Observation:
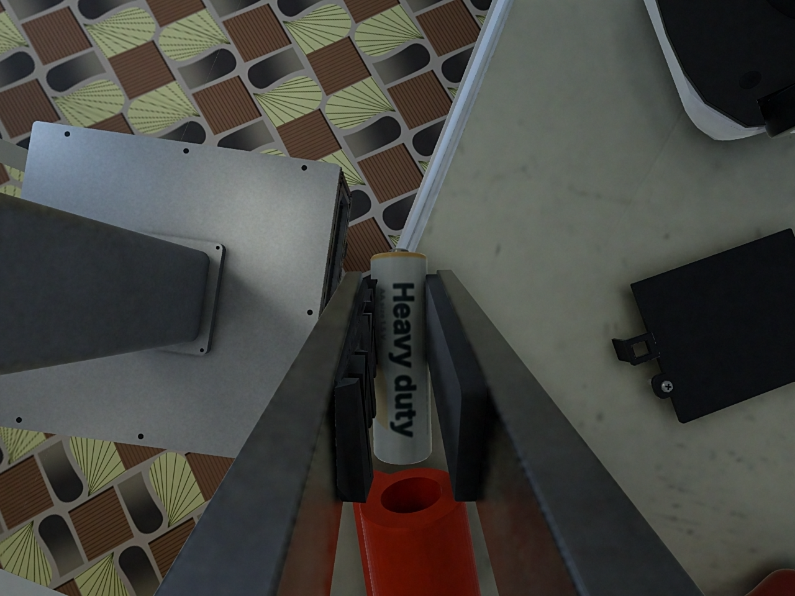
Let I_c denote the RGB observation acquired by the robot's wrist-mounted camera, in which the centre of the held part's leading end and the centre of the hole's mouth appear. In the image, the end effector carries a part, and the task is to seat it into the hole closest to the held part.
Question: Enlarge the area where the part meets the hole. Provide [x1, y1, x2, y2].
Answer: [230, 230, 560, 560]
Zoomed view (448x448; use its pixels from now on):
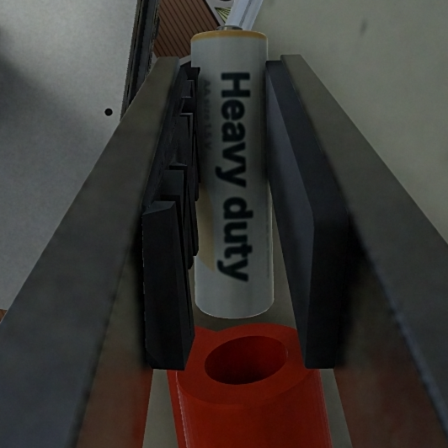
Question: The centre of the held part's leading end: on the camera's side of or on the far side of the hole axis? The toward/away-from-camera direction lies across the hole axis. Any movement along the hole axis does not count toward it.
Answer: camera's side
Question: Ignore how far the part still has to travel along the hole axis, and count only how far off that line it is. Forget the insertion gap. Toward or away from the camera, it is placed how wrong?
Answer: Too much toward the camera
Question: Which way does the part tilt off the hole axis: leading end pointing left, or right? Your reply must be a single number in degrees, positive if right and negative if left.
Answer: -8.1
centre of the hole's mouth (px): [245, 358]
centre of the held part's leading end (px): [234, 304]
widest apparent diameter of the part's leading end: 78 px
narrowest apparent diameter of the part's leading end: 32 px
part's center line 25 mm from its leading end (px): [231, 165]
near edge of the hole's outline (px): [250, 383]
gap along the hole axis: 11.3 mm
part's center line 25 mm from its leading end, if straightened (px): [212, 167]
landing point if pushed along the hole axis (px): [244, 366]
